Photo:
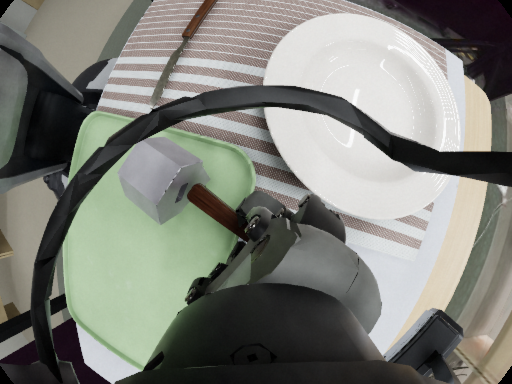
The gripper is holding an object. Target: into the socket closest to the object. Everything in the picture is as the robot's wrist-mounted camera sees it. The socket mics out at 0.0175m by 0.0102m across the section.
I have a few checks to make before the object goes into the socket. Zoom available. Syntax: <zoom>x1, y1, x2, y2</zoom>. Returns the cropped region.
<zoom>170, 150, 270, 250</zoom>
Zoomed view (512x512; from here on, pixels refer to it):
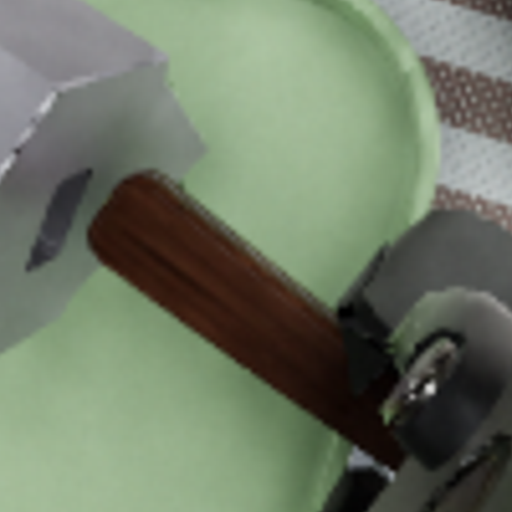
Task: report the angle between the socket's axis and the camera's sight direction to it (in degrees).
69 deg
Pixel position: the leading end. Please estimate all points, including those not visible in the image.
(109, 199)
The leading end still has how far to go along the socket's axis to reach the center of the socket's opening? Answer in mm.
3 mm
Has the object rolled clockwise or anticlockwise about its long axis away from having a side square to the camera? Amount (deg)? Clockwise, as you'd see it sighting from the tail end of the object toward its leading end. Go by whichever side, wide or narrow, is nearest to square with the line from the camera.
Anticlockwise, 21 deg
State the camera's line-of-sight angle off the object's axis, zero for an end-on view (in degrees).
83 deg
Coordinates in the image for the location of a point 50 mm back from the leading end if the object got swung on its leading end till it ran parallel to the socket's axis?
(377, 377)
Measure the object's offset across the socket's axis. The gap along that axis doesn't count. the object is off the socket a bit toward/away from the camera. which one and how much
away, 4 mm
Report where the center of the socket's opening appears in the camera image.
(58, 221)
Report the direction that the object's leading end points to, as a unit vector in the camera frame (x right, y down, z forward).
[-0.79, -0.61, -0.12]
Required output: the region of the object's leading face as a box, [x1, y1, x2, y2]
[78, 161, 140, 239]
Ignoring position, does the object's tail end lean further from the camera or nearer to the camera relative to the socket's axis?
Further
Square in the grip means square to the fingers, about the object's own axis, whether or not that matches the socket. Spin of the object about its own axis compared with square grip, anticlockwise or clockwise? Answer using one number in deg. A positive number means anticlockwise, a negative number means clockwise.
7
